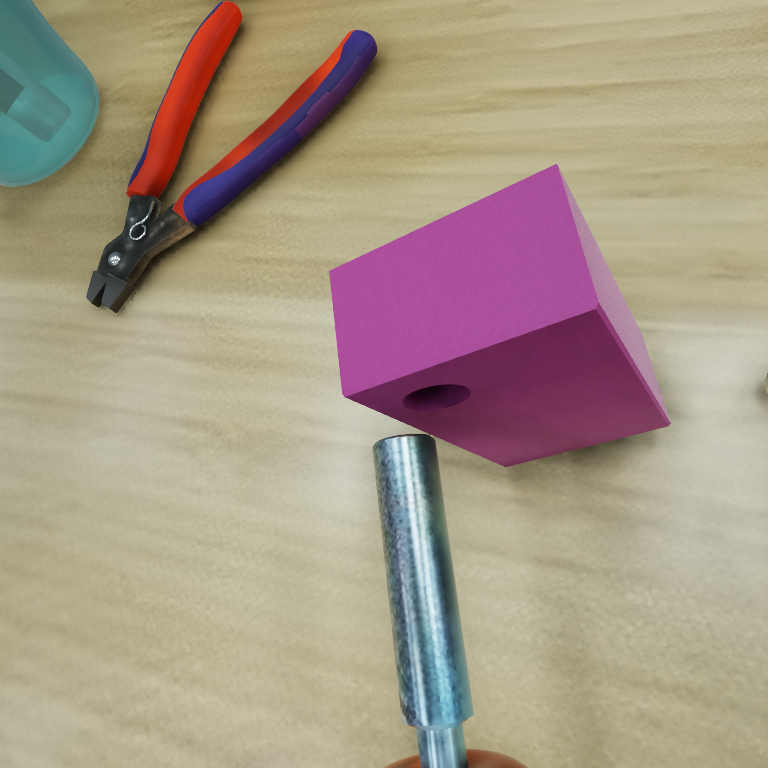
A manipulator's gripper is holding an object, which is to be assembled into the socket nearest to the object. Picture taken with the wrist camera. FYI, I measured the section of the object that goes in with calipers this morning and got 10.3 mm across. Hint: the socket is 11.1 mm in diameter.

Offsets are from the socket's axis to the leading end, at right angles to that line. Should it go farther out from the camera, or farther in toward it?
Farther in toward the camera, 3 mm.
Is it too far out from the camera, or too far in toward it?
Too far out from the camera, 3 mm.
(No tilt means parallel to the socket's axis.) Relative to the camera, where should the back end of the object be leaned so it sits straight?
Toward the camera
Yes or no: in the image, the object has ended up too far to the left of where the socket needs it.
Yes
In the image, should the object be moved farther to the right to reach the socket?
Yes
